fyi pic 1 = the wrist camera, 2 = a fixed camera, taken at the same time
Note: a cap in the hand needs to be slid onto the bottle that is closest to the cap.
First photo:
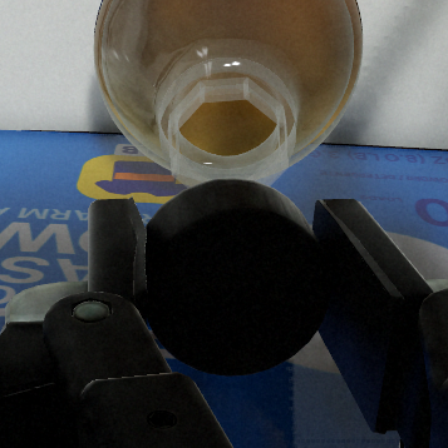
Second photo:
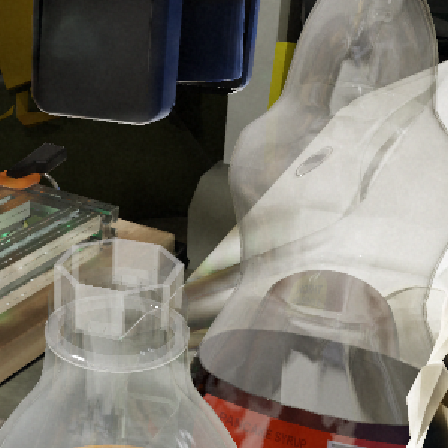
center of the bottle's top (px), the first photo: [228, 150]
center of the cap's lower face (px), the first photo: [224, 262]
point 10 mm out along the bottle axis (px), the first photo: [228, 169]
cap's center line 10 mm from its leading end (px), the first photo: [235, 289]
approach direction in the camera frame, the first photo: [0.12, -0.41, 0.90]
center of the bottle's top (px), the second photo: [119, 264]
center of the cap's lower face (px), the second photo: [151, 73]
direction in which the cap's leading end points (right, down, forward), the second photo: [-0.03, 0.94, 0.35]
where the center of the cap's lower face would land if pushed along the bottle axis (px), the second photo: [144, 270]
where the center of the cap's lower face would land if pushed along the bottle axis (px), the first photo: [224, 175]
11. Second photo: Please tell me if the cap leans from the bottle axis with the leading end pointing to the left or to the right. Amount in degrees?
left, 1°
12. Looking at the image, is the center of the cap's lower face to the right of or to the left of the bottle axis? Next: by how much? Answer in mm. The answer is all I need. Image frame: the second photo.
right, 5 mm
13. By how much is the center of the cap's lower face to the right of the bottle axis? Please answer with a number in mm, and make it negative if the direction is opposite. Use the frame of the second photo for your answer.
5
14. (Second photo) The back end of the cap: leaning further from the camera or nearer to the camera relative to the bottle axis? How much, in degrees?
further, 10°
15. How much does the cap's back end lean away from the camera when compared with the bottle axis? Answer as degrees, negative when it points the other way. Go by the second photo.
10
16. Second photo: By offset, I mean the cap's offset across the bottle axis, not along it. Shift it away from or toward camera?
Away
